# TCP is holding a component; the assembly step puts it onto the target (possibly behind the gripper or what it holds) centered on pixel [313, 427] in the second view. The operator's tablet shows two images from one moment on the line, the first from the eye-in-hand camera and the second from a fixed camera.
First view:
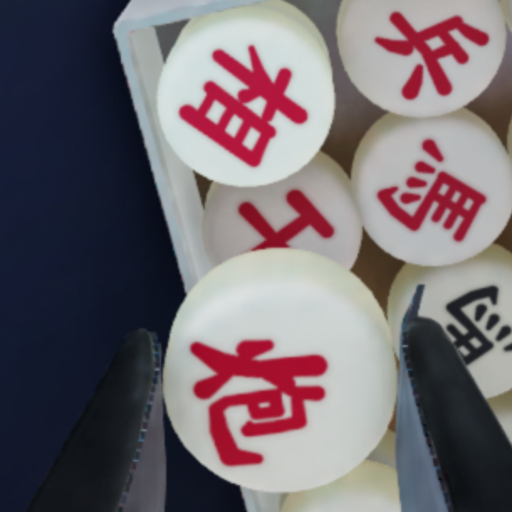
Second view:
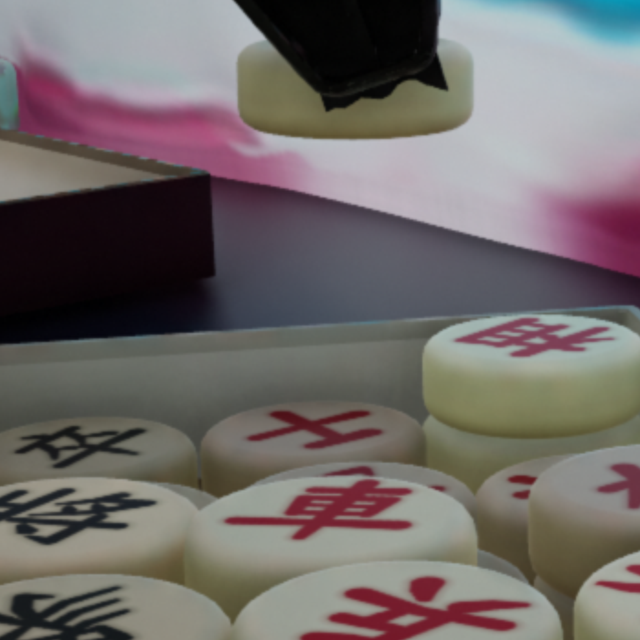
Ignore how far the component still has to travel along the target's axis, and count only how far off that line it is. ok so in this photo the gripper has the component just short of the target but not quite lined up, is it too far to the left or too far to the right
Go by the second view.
too far to the right

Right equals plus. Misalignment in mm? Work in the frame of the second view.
6 mm

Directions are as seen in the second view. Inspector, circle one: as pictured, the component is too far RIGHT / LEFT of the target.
Right
